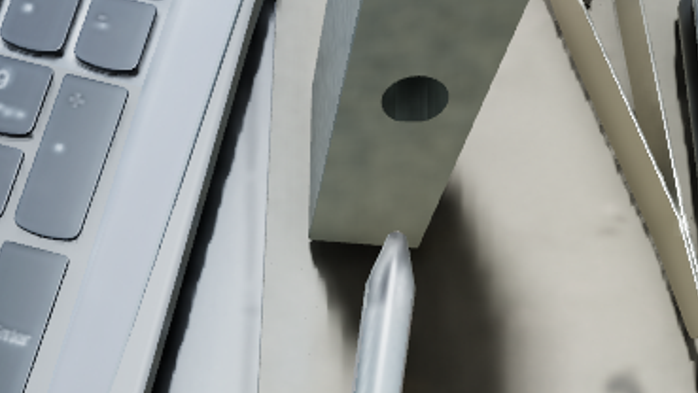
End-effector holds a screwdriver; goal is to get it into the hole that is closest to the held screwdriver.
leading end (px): x=398, y=230
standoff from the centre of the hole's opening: 2.30 cm
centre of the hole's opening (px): x=414, y=100
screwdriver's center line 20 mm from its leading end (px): x=381, y=354
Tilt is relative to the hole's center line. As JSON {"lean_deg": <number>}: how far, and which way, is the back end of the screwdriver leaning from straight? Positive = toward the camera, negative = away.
{"lean_deg": -6}
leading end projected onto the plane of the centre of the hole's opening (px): x=398, y=99
